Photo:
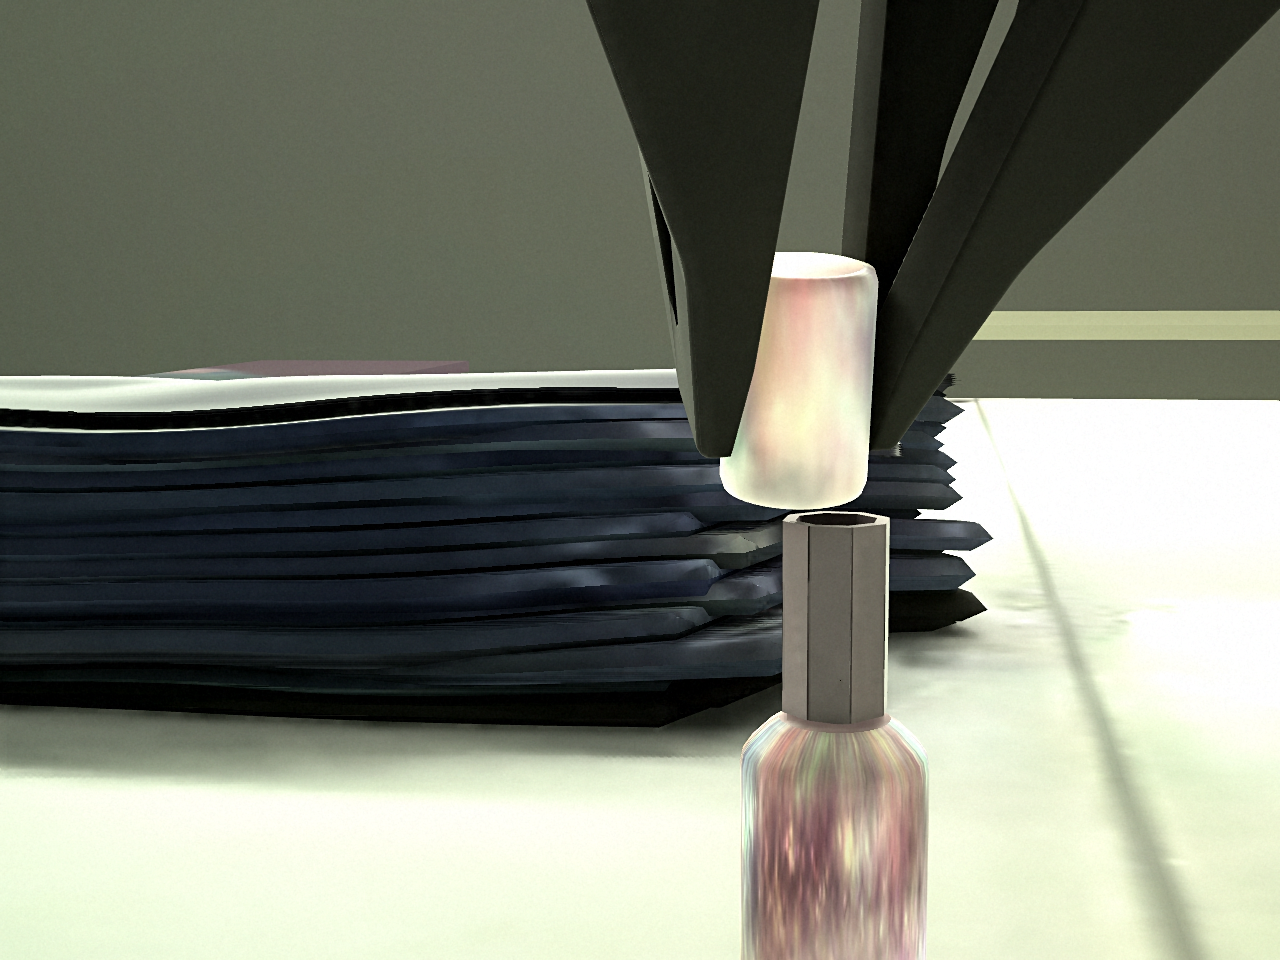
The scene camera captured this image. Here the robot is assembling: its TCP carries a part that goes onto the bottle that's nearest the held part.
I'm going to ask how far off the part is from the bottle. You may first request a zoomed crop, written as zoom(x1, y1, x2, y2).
zoom(630, 170, 1000, 540)
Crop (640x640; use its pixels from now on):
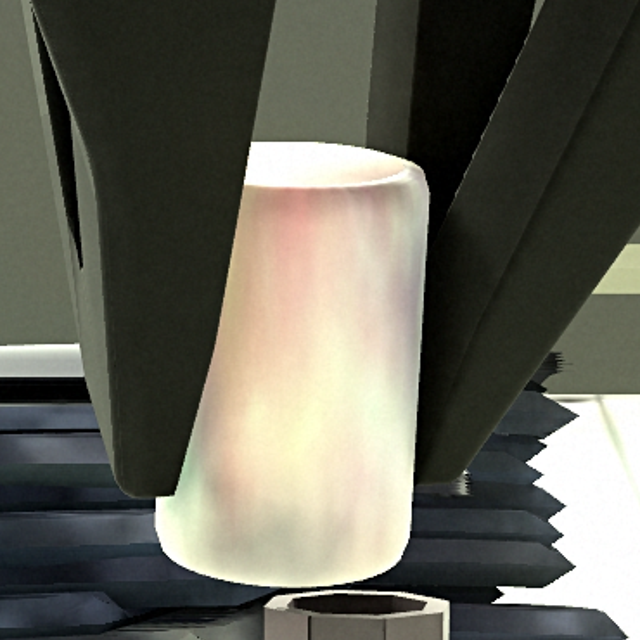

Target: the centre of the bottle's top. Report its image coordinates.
(357, 603)

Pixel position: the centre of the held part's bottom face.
(281, 549)

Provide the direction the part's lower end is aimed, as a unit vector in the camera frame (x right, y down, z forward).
[-0.01, 0.94, 0.34]

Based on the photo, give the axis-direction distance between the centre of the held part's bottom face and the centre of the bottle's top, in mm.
4.1 mm

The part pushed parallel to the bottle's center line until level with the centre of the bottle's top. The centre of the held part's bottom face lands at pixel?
(280, 609)

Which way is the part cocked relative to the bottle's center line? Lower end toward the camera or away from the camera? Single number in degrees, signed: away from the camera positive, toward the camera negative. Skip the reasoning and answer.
12

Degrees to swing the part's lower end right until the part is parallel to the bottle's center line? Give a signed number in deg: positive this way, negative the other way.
2

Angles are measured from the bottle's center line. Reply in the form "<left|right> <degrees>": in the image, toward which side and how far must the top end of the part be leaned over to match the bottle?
left 2

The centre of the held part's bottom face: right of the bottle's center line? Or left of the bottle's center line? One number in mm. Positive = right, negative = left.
-5.1

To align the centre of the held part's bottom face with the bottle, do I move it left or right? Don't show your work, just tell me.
Right

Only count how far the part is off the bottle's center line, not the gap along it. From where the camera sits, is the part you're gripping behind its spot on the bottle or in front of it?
In front

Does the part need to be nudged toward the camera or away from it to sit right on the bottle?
Away from it

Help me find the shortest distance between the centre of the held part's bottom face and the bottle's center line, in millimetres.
5.8 mm
